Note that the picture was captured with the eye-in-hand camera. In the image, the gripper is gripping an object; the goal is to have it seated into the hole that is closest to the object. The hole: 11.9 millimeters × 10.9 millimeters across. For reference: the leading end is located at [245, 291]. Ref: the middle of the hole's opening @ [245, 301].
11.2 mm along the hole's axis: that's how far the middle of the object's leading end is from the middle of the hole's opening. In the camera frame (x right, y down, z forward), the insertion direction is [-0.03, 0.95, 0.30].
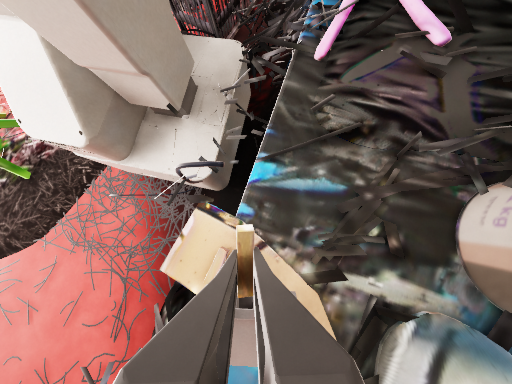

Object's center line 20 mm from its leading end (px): [245, 266]
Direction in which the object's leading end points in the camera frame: [-0.01, 0.98, 0.19]
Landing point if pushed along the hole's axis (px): [245, 303]
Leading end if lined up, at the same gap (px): [245, 289]
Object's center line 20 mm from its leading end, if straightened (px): [245, 268]
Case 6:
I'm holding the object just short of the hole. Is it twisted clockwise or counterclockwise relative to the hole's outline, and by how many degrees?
Counterclockwise, 10 degrees.
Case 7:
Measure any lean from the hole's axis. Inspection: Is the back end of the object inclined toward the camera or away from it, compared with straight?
The back end is inclined 6° away from the camera.
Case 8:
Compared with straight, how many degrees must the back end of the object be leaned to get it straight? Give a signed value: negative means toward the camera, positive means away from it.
-6°
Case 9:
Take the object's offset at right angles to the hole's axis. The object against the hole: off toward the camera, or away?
toward the camera
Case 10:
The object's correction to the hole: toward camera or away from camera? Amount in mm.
Away from camera, 1.6 mm.
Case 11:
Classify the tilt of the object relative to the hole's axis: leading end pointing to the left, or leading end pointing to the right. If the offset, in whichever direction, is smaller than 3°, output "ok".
ok
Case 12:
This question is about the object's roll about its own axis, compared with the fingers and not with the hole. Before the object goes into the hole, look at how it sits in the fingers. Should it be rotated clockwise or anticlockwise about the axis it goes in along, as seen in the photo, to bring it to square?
It should be rotated clockwise.
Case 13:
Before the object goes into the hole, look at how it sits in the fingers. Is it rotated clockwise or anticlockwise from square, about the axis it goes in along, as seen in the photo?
It's rotated anticlockwise from square.
